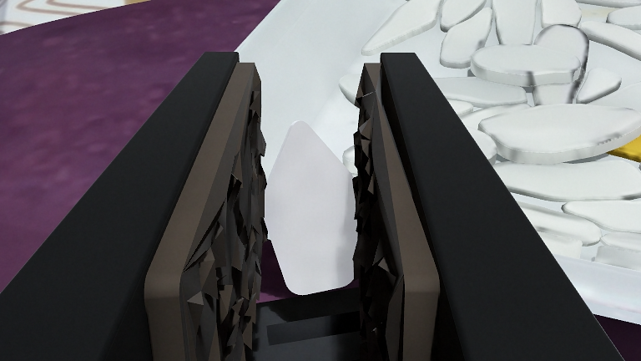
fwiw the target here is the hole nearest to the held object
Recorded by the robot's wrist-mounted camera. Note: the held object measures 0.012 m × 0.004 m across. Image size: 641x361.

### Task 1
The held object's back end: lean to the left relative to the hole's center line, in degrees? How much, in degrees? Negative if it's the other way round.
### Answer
0
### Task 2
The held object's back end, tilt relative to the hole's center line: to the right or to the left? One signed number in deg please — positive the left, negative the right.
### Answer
0
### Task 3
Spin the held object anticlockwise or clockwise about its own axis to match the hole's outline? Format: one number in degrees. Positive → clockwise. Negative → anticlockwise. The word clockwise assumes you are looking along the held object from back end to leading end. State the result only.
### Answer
1
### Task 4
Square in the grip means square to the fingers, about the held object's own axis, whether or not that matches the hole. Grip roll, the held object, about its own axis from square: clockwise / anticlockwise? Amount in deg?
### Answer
8° anticlockwise
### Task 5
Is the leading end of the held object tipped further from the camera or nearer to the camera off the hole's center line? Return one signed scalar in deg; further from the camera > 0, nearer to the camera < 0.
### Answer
-6
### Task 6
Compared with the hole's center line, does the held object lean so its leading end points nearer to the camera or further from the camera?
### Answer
nearer
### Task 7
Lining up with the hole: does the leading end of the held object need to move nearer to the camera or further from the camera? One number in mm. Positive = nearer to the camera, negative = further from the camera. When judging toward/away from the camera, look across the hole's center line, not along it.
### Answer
0.5
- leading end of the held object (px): (320, 288)
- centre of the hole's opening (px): (322, 326)
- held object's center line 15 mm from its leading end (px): (306, 171)
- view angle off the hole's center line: 66°
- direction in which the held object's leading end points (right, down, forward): [0.12, 0.99, 0.10]
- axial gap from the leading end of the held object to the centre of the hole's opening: 5.0 mm
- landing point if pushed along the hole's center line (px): (325, 324)
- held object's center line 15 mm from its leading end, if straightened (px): (305, 173)
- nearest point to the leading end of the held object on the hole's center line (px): (317, 290)
